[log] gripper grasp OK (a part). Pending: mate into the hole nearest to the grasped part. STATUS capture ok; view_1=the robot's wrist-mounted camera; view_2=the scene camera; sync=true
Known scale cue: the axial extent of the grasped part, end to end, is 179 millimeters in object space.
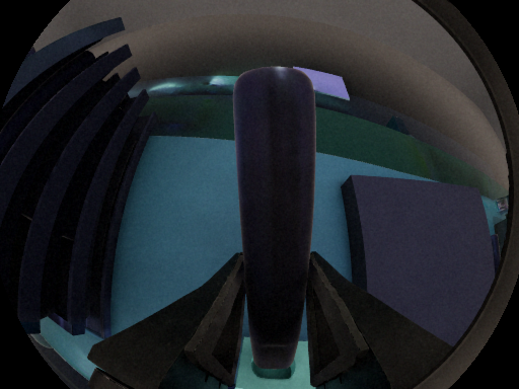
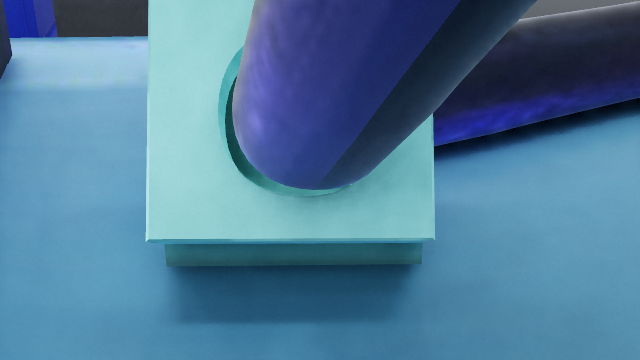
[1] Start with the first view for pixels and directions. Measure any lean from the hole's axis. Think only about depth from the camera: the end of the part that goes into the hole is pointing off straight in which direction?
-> Away from the camera
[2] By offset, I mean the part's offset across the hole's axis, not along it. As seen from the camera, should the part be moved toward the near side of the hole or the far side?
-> near
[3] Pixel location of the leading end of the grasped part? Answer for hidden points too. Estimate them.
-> [273, 355]
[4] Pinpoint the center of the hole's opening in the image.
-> [273, 363]
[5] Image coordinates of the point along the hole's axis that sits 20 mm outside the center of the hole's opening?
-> [278, 352]
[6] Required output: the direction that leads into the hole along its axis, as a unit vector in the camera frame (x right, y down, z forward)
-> [-0.13, 0.98, 0.16]
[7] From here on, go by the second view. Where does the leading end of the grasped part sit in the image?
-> [312, 111]
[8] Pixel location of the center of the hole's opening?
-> [303, 109]
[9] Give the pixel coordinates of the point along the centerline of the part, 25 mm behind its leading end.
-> [333, 74]
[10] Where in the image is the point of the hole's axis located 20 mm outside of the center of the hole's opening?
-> [302, 92]
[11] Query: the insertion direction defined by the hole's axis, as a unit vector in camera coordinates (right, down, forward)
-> [0.00, 0.09, 1.00]
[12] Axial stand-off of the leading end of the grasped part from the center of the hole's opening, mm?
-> 11.3 mm
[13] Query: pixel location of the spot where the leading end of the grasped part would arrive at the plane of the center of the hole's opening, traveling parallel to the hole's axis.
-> [312, 120]
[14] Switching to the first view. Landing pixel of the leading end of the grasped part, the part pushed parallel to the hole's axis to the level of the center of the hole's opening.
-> [271, 361]
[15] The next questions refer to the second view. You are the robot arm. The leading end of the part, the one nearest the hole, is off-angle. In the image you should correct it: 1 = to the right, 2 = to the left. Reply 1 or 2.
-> 1
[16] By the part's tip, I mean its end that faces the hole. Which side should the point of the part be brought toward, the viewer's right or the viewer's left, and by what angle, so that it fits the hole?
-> The viewer's right, 9°
